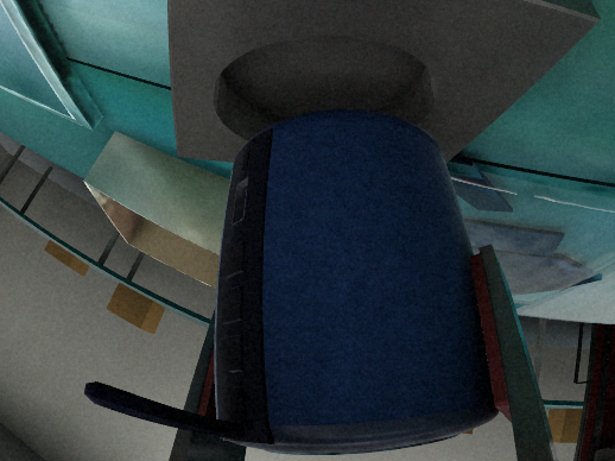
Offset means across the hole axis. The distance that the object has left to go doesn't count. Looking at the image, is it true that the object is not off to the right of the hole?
No
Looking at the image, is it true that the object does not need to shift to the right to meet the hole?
Yes
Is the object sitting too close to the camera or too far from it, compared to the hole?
Too far
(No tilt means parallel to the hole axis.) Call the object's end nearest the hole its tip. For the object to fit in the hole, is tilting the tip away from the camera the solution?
No
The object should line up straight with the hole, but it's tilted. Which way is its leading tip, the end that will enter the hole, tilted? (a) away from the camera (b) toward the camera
a
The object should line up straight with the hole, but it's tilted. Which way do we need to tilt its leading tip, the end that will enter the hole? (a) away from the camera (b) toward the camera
b
